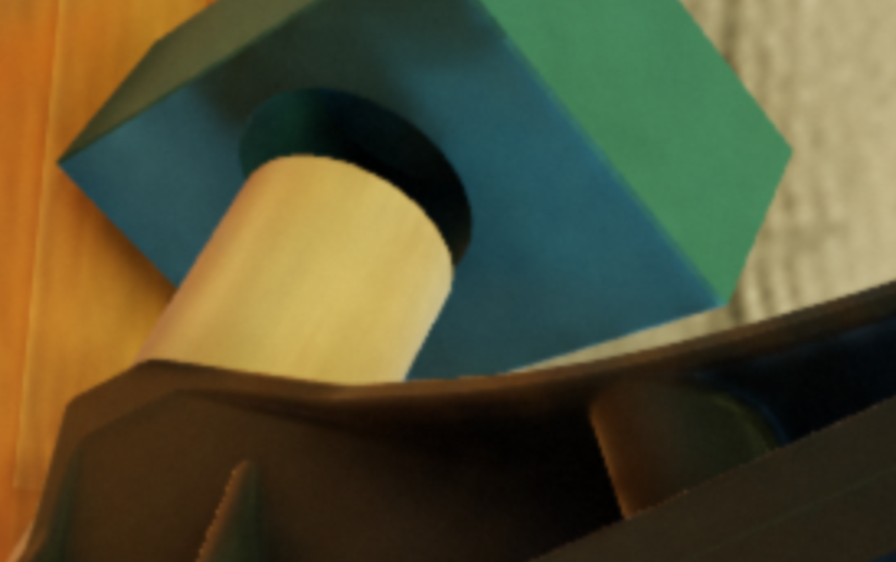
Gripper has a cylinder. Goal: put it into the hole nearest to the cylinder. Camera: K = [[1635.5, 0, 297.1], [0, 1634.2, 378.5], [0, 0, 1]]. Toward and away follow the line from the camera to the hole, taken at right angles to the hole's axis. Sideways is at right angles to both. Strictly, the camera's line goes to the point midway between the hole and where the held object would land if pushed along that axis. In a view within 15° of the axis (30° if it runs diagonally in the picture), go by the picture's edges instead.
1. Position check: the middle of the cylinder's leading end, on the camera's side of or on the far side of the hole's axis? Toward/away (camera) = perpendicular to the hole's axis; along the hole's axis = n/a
camera's side

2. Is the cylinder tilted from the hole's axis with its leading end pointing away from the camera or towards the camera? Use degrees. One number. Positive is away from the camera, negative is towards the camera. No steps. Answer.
-4

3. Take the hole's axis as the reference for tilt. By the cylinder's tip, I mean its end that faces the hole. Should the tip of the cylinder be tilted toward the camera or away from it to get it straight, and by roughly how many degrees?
Away from the camera, 4°

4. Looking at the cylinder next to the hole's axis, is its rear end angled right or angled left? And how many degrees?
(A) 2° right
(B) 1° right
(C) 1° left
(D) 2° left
A

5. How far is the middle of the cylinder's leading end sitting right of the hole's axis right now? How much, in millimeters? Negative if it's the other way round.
+2.5

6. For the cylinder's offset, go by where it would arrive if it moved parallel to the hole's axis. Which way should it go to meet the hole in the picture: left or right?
Left

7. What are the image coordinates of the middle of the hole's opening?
(353, 192)

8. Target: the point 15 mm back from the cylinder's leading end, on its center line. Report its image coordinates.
(297, 325)

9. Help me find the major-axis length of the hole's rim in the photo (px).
256

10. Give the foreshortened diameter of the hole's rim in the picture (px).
168

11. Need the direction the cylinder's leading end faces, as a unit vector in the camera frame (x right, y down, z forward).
[0.42, -0.76, 0.50]

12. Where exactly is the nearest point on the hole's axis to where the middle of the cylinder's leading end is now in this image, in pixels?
(320, 241)

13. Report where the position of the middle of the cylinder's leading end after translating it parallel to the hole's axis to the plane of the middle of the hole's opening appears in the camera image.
(379, 186)
